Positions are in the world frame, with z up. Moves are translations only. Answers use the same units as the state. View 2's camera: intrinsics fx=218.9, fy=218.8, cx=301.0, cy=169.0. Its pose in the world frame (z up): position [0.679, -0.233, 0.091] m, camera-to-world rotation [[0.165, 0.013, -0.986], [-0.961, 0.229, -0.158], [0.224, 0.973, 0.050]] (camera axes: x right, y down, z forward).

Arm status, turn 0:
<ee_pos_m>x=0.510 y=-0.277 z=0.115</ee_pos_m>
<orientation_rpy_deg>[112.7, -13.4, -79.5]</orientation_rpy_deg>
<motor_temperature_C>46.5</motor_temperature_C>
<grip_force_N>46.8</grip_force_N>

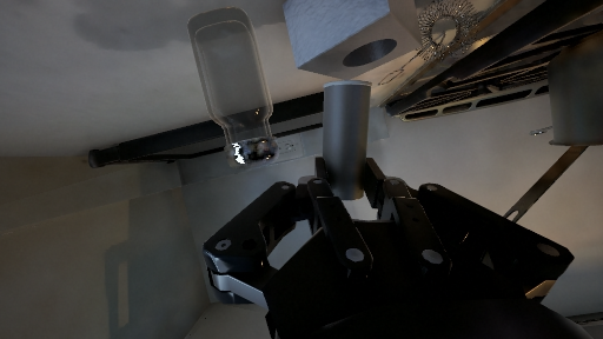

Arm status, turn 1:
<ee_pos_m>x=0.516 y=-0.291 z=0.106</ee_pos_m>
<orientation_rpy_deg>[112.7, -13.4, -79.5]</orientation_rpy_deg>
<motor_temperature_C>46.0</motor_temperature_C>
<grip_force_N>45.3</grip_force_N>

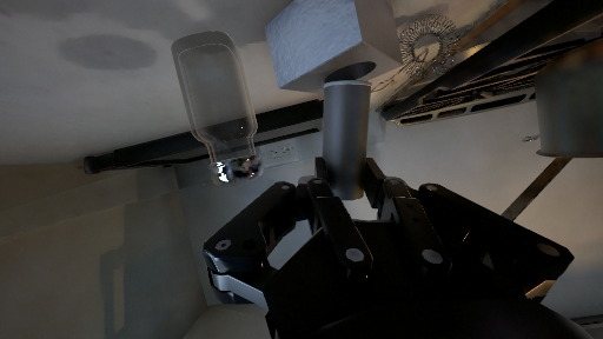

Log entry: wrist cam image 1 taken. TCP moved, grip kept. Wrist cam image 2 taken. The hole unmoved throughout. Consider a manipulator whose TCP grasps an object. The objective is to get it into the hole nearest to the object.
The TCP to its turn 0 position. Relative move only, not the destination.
x=-0.006 y=0.014 z=0.009

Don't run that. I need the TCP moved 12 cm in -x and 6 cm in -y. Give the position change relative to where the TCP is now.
x=-0.120 y=-0.060 z=0.000
